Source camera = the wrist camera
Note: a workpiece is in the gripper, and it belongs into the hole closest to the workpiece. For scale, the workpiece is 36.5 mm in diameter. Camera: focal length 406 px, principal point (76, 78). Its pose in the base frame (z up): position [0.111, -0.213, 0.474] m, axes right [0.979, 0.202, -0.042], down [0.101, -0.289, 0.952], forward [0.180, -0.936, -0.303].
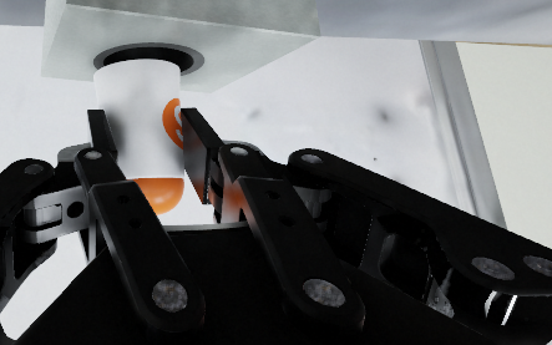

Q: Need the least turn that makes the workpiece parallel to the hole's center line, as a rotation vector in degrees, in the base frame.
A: [2, -4, 0]
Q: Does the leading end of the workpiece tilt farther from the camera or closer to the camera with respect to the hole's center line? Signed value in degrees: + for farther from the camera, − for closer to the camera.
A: 1
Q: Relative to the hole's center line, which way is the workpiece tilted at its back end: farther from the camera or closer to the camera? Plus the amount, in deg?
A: Closer, 1°
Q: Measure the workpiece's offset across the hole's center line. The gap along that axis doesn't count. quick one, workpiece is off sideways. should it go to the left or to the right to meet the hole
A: to the right
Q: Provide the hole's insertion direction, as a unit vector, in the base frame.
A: [0.00, 0.00, -1.00]
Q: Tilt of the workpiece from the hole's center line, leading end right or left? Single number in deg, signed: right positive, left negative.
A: -4
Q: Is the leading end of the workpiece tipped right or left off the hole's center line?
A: Left
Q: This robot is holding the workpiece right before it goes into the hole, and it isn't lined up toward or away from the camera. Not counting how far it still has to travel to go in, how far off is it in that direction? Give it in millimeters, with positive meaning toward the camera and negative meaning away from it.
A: -3.1 mm
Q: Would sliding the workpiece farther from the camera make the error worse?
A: Yes
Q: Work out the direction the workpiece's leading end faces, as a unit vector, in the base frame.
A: [-0.07, -0.04, -1.00]
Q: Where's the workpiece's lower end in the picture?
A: (136, 74)
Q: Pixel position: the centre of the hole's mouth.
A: (147, 63)
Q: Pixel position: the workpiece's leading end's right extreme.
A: (179, 71)
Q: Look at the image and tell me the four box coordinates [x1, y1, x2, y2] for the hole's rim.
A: [103, 46, 194, 77]
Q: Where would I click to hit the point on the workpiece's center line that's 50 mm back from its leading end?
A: (146, 196)
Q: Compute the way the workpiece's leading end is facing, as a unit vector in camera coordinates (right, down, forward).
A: [-0.03, -0.95, 0.32]
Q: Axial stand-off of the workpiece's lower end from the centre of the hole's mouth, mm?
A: 3.8 mm
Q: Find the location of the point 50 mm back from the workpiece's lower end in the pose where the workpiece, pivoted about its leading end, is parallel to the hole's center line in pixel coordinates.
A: (136, 196)
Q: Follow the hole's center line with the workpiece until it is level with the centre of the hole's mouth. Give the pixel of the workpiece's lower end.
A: (136, 66)
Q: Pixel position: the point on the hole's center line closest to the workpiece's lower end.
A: (147, 72)
